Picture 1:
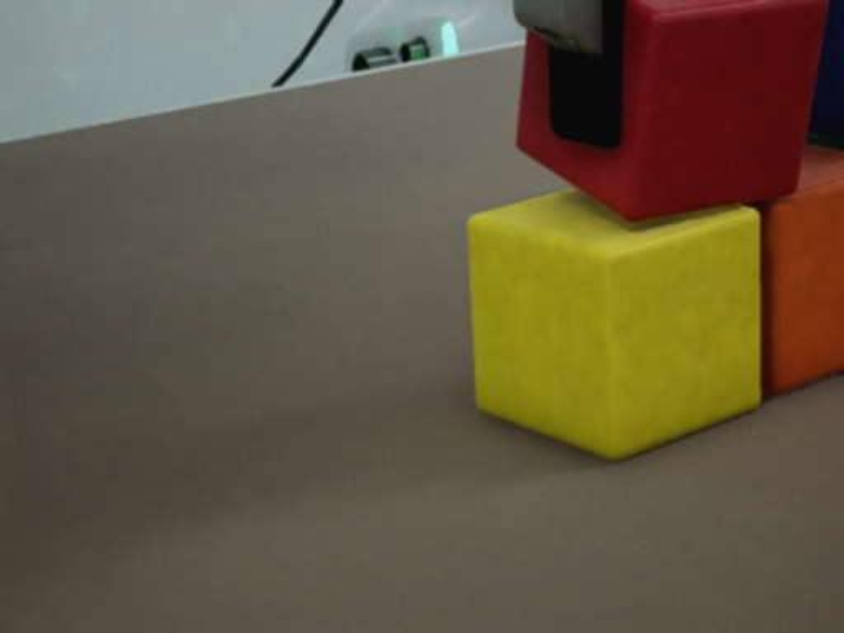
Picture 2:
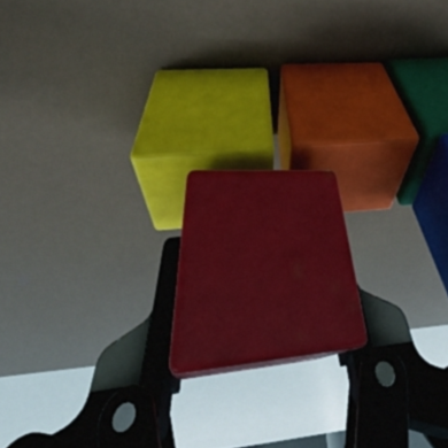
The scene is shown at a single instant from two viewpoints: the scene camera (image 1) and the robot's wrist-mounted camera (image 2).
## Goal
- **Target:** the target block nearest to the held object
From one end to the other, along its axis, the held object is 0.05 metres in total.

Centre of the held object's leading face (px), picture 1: (653, 172)
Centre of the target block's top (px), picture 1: (611, 211)
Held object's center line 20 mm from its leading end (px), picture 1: (663, 94)
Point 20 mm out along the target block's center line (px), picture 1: (609, 128)
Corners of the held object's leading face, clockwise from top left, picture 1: (512, 149), (675, 124), (799, 196), (629, 227)
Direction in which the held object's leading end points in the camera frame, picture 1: [-0.07, 0.89, 0.44]
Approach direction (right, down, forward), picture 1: [0.06, 0.95, 0.31]
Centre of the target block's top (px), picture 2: (209, 194)
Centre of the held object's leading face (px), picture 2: (255, 197)
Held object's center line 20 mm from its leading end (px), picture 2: (257, 254)
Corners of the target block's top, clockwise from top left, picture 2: (128, 157), (274, 149), (271, 222), (154, 232)
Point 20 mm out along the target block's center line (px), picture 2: (205, 245)
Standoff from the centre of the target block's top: 5 mm
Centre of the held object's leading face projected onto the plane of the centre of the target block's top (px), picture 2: (254, 185)
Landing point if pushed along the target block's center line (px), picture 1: (653, 193)
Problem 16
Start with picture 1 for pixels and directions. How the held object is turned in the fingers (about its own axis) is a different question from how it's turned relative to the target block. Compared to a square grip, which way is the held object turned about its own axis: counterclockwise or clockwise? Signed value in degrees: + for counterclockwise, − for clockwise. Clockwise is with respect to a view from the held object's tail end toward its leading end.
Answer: -10.1
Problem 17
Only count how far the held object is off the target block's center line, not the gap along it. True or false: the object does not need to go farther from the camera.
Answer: True
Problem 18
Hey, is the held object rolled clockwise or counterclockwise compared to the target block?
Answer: Clockwise
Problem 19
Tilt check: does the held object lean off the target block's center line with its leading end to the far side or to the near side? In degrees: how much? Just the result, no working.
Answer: Far side, 7.7°
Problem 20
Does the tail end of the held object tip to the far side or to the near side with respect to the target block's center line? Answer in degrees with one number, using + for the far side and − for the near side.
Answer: -7.7
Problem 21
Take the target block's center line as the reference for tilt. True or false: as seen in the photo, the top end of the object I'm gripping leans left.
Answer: False
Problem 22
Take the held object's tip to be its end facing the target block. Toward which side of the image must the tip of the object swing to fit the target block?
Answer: Right
